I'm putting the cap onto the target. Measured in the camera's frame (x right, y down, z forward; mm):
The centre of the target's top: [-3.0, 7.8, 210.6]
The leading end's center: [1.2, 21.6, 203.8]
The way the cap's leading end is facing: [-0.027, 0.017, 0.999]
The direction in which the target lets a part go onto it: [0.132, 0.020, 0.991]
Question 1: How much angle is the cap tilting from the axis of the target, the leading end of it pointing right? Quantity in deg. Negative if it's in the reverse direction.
-9

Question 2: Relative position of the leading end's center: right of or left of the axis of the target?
Right

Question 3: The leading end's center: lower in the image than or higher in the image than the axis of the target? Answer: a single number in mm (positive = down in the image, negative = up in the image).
+14.0
